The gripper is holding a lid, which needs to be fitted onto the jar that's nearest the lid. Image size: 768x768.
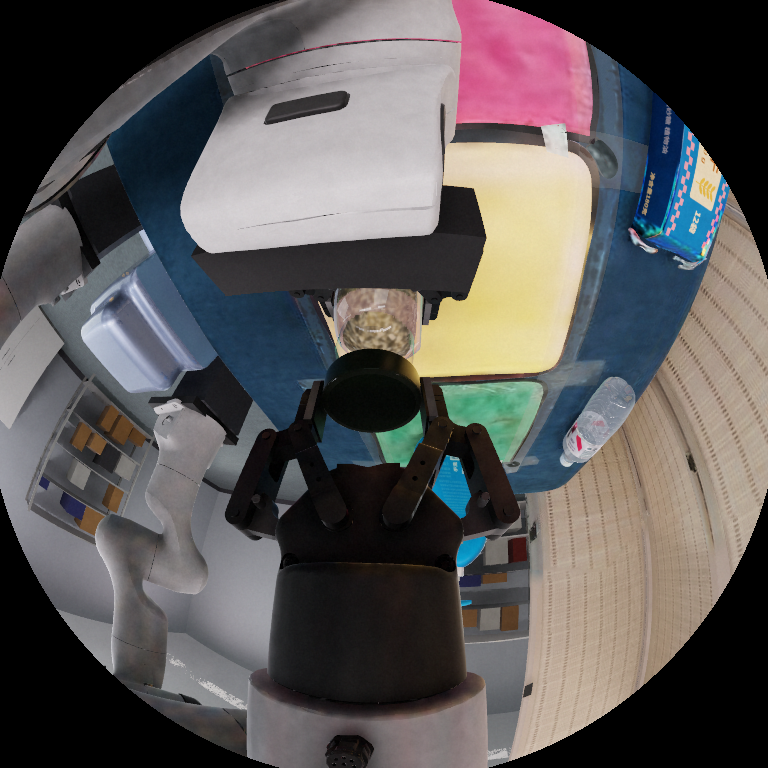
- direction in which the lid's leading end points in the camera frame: [-0.01, -0.72, 0.69]
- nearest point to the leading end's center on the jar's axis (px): (368, 385)
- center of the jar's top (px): (375, 347)
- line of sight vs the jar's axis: 43°
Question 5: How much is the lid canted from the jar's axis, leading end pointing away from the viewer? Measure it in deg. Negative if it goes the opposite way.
+4
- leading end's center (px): (372, 385)
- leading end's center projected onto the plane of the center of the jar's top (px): (378, 347)
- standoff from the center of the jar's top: 38.3 mm
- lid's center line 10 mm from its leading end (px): (371, 396)
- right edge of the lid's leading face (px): (418, 389)
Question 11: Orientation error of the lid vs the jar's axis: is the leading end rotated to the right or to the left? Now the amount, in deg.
left, 5°
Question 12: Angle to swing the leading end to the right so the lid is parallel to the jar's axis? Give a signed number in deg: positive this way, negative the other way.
+5
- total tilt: 7°
